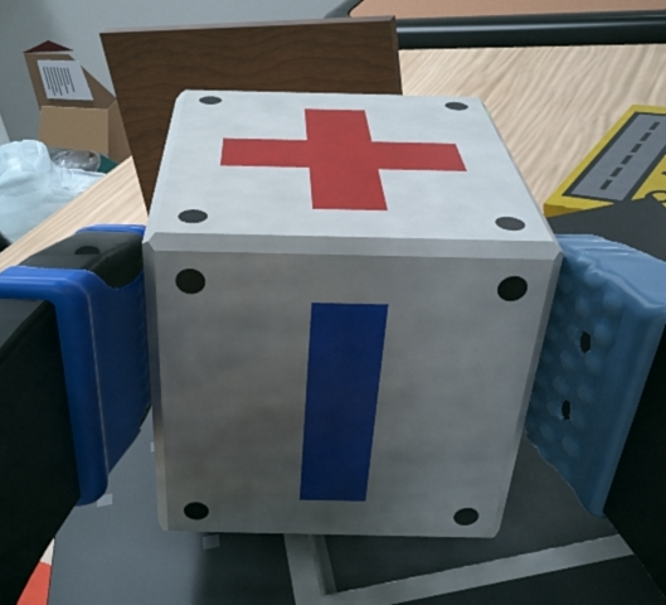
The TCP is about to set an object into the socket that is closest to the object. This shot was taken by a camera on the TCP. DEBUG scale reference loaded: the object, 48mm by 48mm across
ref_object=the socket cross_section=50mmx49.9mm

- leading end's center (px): [321, 428]
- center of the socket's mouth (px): [449, 441]
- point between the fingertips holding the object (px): [336, 268]
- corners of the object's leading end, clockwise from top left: [184, 338], [445, 344], [499, 545], [157, 538]
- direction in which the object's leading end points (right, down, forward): [-0.02, 0.84, 0.55]
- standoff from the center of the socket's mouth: 5.0 mm
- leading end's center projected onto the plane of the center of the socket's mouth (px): [325, 451]
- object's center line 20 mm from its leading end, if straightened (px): [302, 326]

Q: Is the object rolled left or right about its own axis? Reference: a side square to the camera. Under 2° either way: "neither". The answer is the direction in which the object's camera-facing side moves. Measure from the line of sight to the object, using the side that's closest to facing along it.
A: right

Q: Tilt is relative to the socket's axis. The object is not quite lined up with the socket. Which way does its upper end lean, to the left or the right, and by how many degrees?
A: To the right, 11°

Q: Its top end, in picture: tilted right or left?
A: right

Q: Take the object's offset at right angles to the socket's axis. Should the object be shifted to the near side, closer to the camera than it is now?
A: Yes

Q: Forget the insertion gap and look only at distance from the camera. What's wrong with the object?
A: Too far from the camera.

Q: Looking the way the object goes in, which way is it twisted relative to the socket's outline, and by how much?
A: Clockwise, 7°

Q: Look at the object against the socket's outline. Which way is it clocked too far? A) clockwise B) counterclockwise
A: A

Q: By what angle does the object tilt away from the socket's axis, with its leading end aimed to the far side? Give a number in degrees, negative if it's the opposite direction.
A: 1

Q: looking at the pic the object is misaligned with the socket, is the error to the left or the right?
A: to the left

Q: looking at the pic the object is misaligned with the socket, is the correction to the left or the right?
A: to the right
